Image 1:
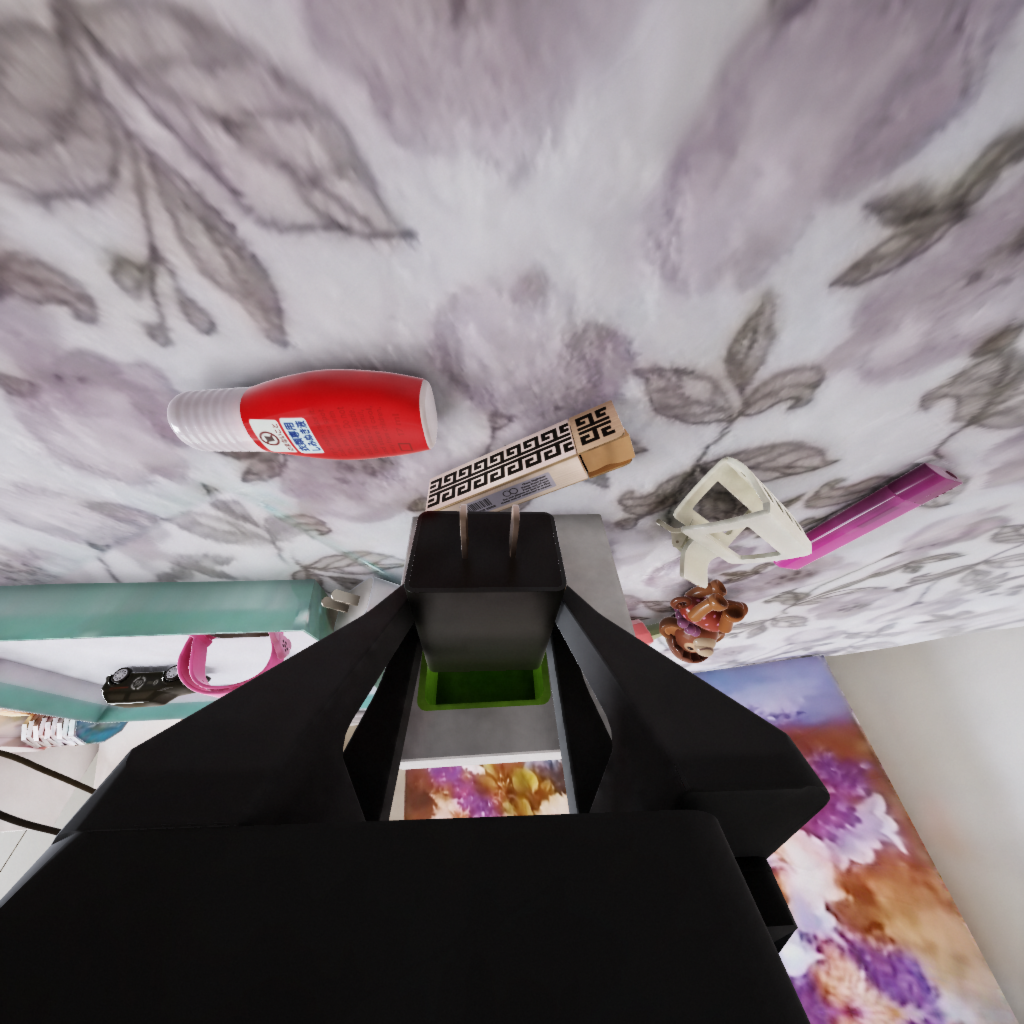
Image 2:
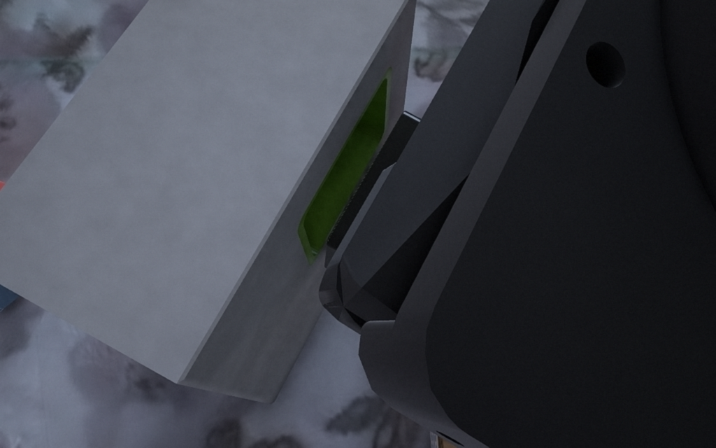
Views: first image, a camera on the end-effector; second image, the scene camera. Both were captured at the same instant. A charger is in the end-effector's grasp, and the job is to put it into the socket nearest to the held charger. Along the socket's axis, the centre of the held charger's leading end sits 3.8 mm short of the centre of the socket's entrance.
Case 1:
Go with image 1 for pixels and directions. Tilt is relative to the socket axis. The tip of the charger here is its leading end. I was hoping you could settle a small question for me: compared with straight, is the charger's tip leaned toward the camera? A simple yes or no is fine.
Yes

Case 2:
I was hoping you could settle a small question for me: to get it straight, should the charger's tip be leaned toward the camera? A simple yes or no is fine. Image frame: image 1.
No

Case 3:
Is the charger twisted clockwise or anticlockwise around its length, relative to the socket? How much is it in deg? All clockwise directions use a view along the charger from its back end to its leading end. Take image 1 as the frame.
1° clockwise

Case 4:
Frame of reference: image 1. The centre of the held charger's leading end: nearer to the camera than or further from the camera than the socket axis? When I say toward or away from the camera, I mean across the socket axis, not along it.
further

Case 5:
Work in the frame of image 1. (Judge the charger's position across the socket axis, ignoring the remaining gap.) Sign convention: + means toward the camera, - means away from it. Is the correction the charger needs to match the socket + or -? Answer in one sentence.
The correction is +.

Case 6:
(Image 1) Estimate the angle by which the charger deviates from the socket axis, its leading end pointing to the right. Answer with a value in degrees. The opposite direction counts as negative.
-2

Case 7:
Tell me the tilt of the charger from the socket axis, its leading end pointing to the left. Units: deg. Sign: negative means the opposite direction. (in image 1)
2
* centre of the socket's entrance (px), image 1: (484, 657)
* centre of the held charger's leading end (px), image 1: (485, 633)
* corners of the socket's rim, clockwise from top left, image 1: (432, 621), (536, 617), (544, 699), (423, 705)
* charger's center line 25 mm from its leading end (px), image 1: (486, 598)
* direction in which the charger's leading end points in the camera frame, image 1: [-0.06, 0.71, 0.70]
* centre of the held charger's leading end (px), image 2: (362, 191)
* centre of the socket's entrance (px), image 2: (349, 171)
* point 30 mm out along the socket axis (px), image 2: (458, 221)
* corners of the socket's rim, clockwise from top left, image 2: (387, 72), (384, 133), (314, 259), (302, 220)
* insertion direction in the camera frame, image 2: [-0.89, -0.42, 0.17]
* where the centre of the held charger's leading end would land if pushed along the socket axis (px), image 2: (349, 185)
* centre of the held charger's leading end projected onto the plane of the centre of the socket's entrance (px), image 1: (485, 636)

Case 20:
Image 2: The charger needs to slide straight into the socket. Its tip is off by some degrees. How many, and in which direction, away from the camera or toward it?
5 degrees, toward the camera.

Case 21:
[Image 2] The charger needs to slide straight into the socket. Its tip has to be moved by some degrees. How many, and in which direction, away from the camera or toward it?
5 degrees, away from the camera.

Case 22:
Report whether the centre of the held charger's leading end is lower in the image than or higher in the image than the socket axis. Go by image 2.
lower
